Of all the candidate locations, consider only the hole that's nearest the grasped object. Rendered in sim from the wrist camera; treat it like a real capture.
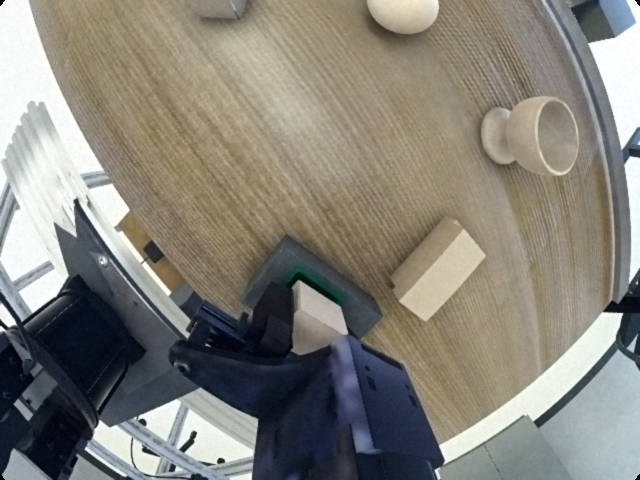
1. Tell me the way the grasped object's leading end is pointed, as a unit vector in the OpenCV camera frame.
[-0.08, -0.29, 0.95]
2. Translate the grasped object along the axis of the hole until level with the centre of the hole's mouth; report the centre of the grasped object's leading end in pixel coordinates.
(304, 301)
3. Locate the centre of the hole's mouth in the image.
(303, 303)
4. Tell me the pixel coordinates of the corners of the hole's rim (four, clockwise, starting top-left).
(297, 270), (339, 299), (308, 332), (267, 306)
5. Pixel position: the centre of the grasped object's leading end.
(304, 312)
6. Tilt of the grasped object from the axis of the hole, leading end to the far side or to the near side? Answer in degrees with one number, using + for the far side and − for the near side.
1
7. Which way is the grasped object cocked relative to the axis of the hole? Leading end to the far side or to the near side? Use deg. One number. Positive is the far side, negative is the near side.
1
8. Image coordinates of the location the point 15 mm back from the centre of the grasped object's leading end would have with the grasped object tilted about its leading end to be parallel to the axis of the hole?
(305, 327)
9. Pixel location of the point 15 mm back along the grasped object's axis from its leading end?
(305, 327)
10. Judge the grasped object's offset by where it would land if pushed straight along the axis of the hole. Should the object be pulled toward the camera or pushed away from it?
pushed
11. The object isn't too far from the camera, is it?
No, it isn't.
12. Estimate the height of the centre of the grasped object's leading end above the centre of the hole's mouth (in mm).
12.1 mm
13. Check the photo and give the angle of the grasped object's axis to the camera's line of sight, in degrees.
32°
